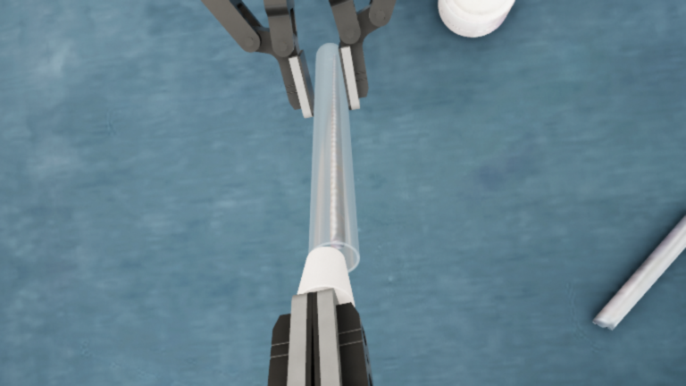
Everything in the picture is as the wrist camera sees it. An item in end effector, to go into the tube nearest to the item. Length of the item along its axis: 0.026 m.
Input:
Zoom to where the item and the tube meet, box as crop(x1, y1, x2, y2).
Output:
crop(260, 200, 380, 320)
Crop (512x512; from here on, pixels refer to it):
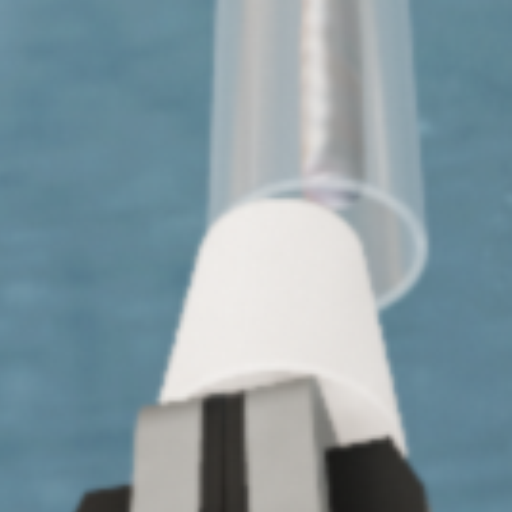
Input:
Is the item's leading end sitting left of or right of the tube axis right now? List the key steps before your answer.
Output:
Leading end at (281, 259), tube at (317, 256)
Gap along the axis ≈ 4.1 mm
Pushed straight in, it lands at (281, 225)
Its miss has a component of 35.5 px left
Scale that way ≈ 10.59 px/mm
Offset = 35.5 / 10.59 = 3.4 mm
So: left
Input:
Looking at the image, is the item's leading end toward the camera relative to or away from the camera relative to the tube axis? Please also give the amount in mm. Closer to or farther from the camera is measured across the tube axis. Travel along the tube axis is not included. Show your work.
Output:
Leading end at (281, 259), tube at (317, 256)
Gap along the axis ≈ 4.1 mm
Pushed straight in, it lands at (281, 225)
Its miss has a component of 31.5 px toward the camera
Scale that way ≈ 7.01 px/mm
Offset = 31.5 / 7.01 = 4.5 mm
So: toward, 4.5 mm
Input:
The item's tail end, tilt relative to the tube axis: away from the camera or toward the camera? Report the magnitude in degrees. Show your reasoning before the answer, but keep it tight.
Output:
If it were straight, the item would be seen about 50° from end-on
It's seen about 39° from end-on
Its tail end leans 50 - 39 = 11° toward the camera, so its leading end points away from the camera
So: toward, 11°
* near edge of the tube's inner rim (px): (317, 189)
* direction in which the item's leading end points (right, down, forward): [-0.02, -0.51, 0.86]
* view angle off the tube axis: 49°
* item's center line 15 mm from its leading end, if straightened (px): (282, 393)
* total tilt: 10°
